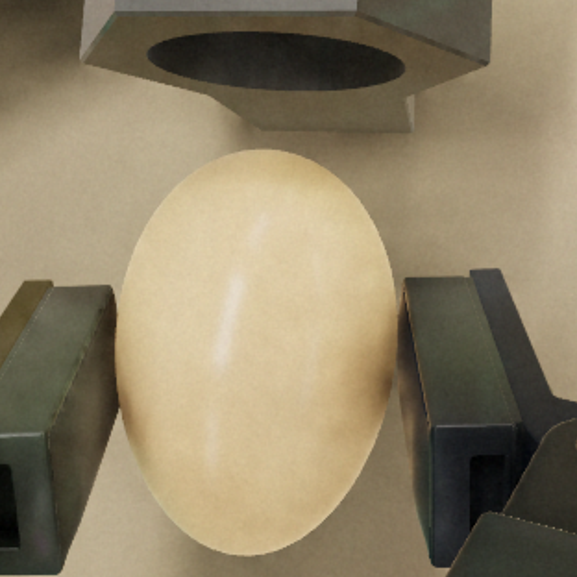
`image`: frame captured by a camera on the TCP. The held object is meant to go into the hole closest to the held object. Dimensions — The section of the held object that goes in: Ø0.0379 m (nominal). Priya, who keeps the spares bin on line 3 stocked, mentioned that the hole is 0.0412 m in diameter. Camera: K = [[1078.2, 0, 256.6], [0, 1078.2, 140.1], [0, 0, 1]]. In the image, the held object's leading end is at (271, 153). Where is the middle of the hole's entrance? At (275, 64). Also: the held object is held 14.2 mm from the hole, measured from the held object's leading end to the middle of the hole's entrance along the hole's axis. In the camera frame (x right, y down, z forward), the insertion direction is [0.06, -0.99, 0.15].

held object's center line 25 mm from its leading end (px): (258, 311)
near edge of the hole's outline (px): (277, 32)
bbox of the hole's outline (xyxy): [147, 31, 404, 91]
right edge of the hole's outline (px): (404, 72)
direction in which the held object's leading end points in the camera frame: [0.08, -0.96, 0.26]
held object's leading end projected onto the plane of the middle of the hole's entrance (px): (276, 65)
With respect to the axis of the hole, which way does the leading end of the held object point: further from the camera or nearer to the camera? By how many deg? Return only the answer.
further, 7 degrees
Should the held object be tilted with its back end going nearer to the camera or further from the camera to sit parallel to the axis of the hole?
further
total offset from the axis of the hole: 0.5 mm
